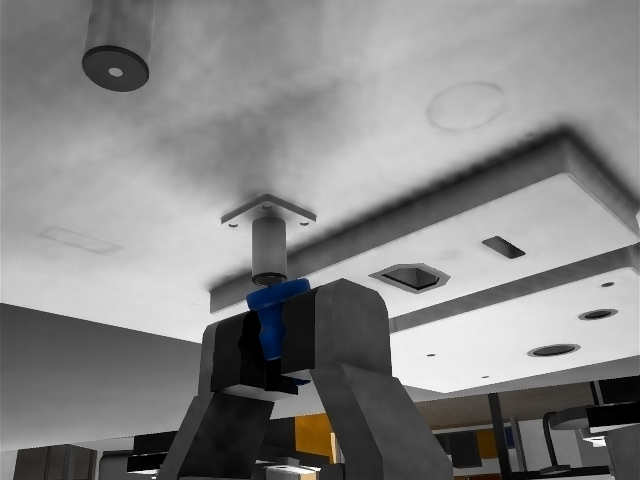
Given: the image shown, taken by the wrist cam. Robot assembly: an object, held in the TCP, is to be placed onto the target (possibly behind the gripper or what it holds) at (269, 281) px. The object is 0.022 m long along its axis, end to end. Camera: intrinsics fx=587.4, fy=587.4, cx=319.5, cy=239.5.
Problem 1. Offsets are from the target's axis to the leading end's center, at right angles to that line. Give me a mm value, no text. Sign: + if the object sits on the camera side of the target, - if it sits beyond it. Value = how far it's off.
6.7
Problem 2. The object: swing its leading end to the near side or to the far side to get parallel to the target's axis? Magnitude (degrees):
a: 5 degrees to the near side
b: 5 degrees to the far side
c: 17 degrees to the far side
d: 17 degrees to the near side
c
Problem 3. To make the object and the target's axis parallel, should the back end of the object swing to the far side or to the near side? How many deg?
Near side, 17 degrees
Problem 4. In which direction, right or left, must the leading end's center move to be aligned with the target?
Left
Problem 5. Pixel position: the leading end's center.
[276, 286]
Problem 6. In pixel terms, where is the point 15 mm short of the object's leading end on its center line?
[295, 352]
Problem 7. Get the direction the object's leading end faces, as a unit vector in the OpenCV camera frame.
[-0.28, -0.95, 0.13]
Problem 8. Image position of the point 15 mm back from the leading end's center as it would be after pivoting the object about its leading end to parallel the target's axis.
[277, 352]
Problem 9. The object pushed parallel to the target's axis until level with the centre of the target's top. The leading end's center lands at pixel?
[276, 270]
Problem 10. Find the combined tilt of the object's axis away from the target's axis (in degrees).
22 degrees
